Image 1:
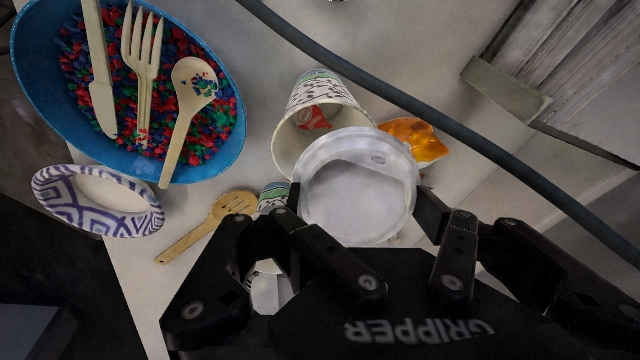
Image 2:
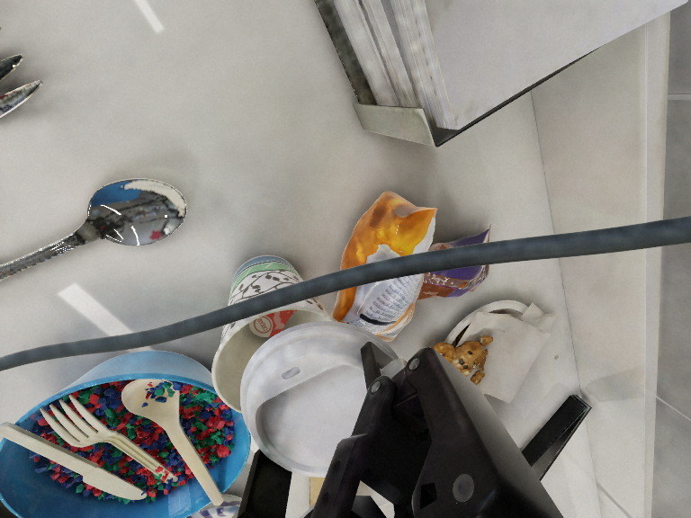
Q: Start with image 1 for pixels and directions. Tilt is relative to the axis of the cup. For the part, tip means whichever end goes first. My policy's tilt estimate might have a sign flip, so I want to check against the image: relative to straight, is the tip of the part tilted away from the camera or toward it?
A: The tip is tilted away from the camera.

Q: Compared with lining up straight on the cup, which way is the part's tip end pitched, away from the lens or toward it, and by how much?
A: Away from the lens, 18°

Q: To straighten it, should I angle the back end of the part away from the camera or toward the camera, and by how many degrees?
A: Away from the camera, 18 degrees

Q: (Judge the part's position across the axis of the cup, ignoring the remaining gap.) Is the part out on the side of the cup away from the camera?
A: Yes

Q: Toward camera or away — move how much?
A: 8.9 mm toward the camera.

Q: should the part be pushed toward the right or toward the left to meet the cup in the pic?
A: toward the left
